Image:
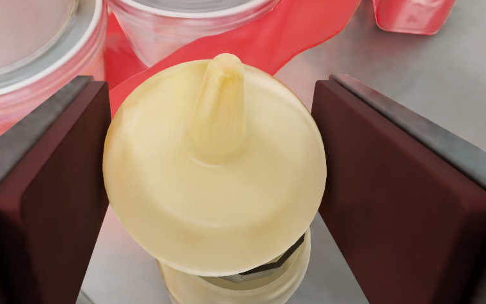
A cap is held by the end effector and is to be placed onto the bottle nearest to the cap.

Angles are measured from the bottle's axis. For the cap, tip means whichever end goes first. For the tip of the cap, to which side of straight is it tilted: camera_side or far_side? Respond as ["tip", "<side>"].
["tip", "far_side"]
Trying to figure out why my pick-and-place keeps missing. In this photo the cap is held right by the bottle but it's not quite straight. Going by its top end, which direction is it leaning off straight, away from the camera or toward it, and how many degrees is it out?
Toward the camera, 6°
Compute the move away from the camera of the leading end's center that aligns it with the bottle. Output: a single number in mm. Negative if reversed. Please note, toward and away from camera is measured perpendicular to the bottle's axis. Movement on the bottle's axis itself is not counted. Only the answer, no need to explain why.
+3.2
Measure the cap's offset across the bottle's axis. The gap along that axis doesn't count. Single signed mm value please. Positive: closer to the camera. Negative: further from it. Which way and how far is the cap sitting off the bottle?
3.2
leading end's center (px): (209, 173)
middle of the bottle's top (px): (240, 203)
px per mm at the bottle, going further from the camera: 3.5
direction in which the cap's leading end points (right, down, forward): [0.03, 0.41, 0.91]
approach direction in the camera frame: [0.03, 0.52, 0.86]
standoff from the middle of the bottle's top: 21.9 mm
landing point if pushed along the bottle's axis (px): (206, 206)
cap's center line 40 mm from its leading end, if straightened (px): (223, 39)
